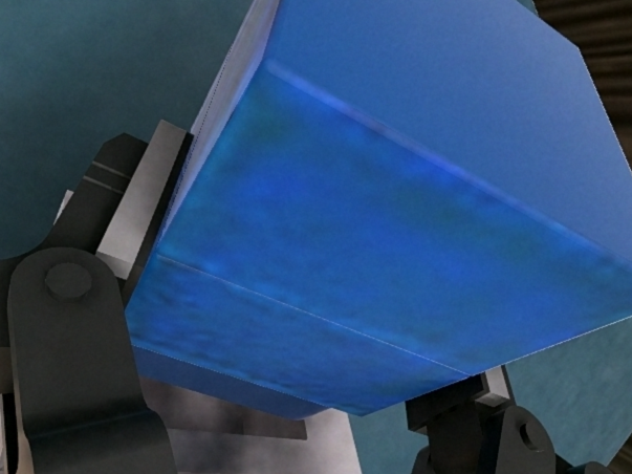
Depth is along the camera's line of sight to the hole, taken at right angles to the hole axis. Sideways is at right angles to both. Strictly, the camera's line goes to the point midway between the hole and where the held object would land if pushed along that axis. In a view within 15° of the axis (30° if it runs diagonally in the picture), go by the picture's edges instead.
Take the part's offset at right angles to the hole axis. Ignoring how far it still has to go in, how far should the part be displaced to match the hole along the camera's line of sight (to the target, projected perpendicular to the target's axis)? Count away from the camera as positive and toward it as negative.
-1 mm
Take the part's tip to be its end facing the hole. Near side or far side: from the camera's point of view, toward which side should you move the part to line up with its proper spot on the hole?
Near side
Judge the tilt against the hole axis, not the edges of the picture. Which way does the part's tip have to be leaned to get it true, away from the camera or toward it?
Toward
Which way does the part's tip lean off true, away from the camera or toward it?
Away
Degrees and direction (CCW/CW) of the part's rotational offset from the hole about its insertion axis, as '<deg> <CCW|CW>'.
11 CW
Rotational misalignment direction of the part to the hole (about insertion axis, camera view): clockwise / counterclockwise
clockwise
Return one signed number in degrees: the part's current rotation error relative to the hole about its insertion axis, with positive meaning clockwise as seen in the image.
11
